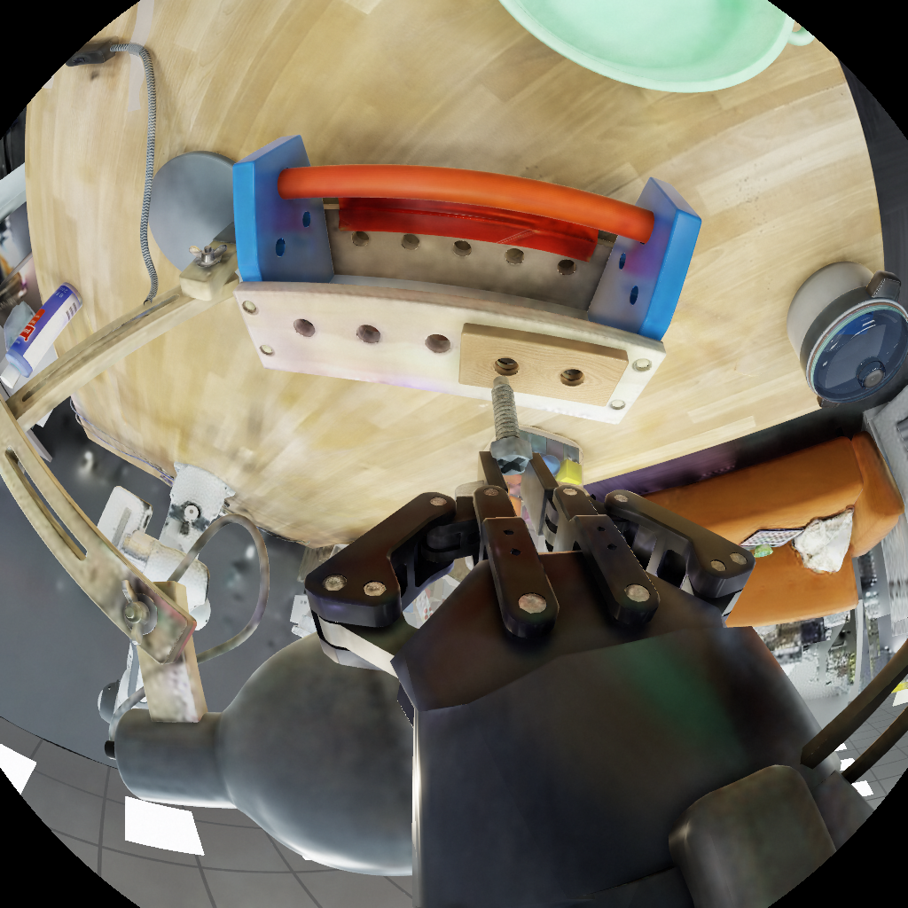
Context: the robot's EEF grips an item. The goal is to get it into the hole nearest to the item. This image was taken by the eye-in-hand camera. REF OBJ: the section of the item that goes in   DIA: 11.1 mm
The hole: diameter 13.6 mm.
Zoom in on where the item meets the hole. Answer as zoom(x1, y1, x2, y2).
zoom(430, 330, 550, 450)
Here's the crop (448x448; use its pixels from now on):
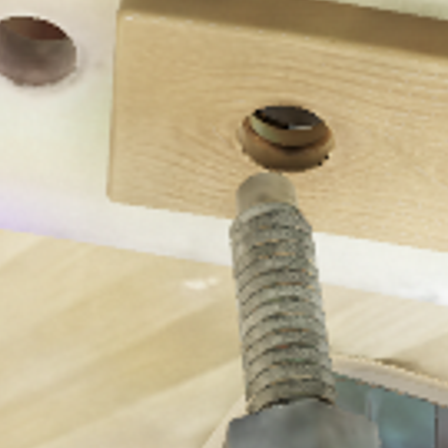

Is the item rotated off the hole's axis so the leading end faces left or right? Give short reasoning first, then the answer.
Leading end at (265, 190)
30 mm back along its center line: (286, 365)
If it were straight, that would be at (246, 366)
The difference has a component of 39.6 px right
At about 7.9 px/mm, that's 39.6 / 7.9 = 5.0 mm
Its tail end leans asin(5.0 / 30) = 10° that way, so its leading end points left
Answer: Left

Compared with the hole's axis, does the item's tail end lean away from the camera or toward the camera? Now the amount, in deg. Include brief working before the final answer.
If it were straight, the item would be seen about 48° from end-on
It's seen about 48° from end-on
Its tail end leans 48 - 48 = 0°
Answer: 0 degrees

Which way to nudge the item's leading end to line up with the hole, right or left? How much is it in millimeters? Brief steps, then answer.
Leading end at (265, 190), hole at (285, 140)
Gap along the axis ≈ 9.4 mm
Pushed straight in, it lands at (270, 141)
Its miss has a component of 15.1 px left
Scale that way ≈ 7.0 px/mm
Offset = 15.1 / 7.0 = 2.2 mm
Answer: Right, 2.2 mm
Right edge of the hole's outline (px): (333, 145)
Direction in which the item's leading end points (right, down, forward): [-0.02, -0.85, 0.52]
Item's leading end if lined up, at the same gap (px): (281, 188)
